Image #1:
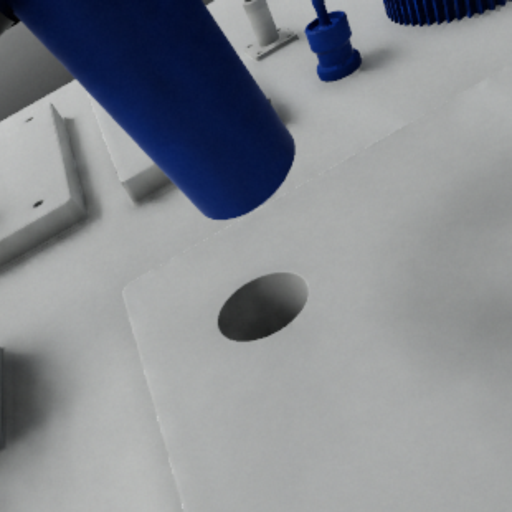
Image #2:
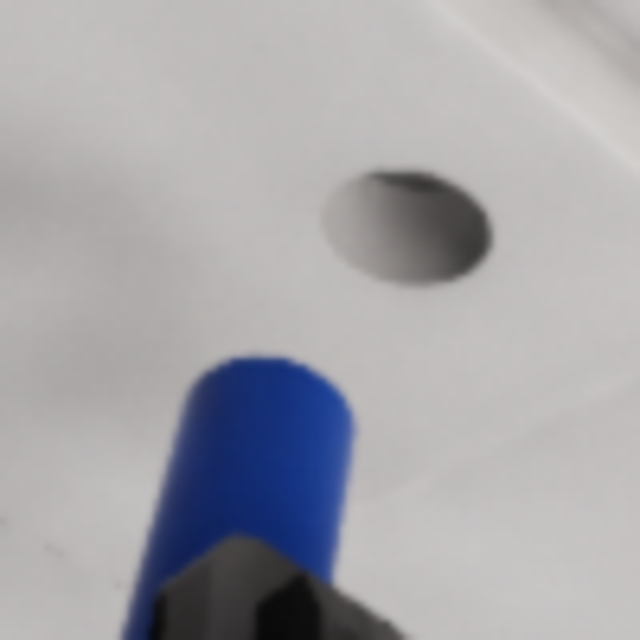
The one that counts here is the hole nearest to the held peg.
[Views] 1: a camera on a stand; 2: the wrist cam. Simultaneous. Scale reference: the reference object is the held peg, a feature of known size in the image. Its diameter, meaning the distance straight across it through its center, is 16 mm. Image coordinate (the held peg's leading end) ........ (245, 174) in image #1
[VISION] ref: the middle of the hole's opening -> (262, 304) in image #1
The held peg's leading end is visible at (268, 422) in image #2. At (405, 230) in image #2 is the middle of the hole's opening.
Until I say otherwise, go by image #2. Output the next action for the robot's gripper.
Swing the held peg's back end 15° further from the camera, pivoting on its leading end. Move the held peg 10 mm to the right and 1 mm nearer to the camera. Then guide it straight in.
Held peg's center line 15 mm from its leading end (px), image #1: (175, 86)
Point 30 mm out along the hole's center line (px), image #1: (173, 147)
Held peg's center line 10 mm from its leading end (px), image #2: (253, 495)
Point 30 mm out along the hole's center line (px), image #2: (367, 480)
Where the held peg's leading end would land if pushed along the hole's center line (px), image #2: (307, 223)
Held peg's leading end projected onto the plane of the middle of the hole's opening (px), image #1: (310, 305)
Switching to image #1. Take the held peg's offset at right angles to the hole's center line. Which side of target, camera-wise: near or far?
Near.
